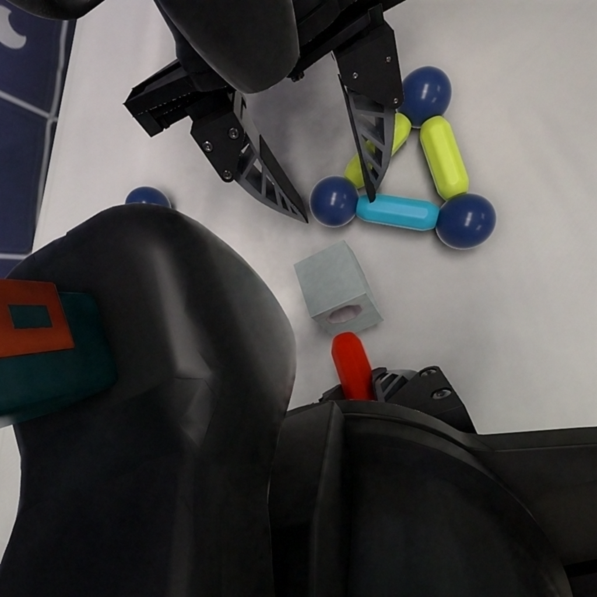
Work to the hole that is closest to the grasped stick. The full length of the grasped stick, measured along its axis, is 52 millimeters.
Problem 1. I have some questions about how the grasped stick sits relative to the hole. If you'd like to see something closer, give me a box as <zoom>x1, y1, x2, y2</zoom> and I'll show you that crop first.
<zoom>270, 300, 420, 450</zoom>
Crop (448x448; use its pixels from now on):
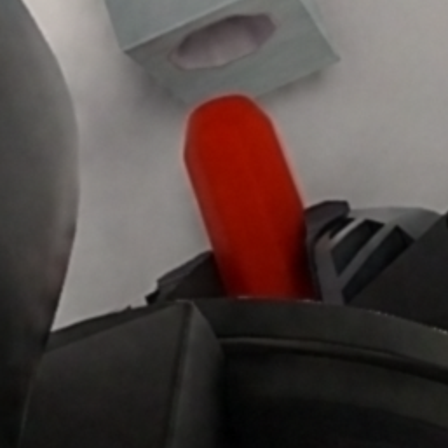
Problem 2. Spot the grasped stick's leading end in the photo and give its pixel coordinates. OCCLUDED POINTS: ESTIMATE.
(218, 109)
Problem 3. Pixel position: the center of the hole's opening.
(224, 42)
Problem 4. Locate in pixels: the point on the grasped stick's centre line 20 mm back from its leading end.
(252, 206)
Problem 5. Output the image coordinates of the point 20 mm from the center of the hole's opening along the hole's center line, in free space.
(259, 134)
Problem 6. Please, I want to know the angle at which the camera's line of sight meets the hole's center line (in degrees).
67
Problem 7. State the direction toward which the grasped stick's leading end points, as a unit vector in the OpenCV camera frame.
[-0.24, -0.83, 0.51]
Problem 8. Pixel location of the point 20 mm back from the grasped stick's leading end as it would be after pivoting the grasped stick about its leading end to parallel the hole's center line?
(254, 207)
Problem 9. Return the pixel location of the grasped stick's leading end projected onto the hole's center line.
(245, 98)
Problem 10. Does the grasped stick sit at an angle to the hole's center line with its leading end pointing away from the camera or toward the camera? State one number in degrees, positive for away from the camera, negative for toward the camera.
3
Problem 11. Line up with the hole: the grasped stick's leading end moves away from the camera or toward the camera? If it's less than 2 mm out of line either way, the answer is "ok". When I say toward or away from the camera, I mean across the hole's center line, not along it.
ok
